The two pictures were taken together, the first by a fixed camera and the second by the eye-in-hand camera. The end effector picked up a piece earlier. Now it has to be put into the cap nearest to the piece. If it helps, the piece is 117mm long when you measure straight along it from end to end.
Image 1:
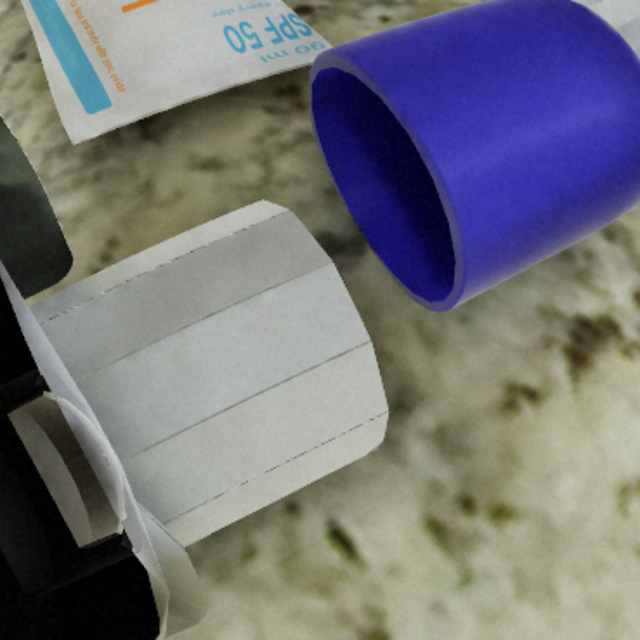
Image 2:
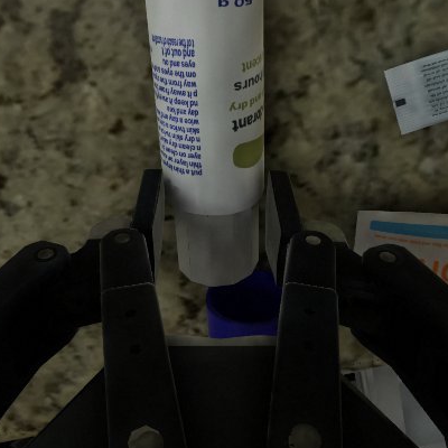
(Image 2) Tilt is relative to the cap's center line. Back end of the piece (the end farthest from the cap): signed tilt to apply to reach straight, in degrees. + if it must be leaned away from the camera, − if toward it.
7°
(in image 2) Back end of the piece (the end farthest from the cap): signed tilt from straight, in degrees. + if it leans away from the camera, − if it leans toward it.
-7°
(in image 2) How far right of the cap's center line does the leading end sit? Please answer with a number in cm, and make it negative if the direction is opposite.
-1.29
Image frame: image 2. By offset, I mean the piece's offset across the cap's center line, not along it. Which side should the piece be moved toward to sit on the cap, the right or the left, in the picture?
right
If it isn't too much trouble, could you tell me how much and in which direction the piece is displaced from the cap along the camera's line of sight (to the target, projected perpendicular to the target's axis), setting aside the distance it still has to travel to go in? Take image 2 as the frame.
1.9 mm away from the camera
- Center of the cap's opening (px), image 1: (378, 186)
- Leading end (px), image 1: (315, 326)
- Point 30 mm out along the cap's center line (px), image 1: (169, 292)
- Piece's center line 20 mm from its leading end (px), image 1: (163, 399)
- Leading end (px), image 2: (217, 257)
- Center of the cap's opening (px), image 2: (250, 294)
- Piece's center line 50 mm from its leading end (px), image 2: (212, 147)
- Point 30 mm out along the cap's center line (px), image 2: (249, 230)
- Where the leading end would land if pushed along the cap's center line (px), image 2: (219, 292)
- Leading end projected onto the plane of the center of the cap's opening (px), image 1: (433, 266)
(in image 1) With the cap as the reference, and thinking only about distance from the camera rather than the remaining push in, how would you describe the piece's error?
Closer to the camera than the target
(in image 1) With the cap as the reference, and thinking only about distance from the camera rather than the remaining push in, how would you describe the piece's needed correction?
Further from the camera
